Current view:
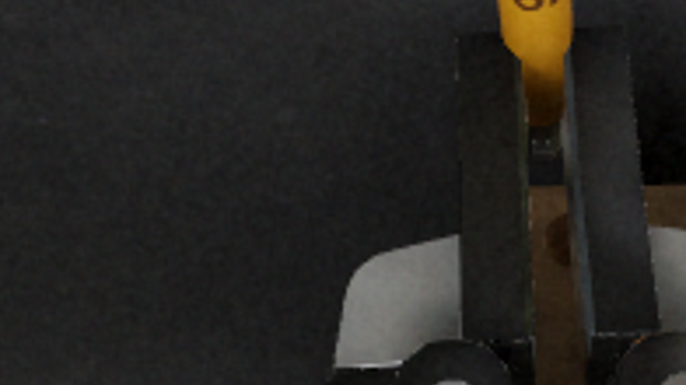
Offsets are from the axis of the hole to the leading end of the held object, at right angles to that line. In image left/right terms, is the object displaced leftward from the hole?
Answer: Yes
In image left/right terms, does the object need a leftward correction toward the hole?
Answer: No
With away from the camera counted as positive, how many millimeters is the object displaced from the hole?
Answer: -1.6 mm
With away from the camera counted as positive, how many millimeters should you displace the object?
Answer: 1.6 mm
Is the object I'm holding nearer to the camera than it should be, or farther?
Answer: It's nearer than it should be.
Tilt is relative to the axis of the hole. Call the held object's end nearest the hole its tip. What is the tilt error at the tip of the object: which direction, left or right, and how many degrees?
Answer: Left, 3.1°
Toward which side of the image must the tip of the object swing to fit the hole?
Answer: Right
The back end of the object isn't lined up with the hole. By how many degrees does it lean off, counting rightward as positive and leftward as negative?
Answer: +3.1°
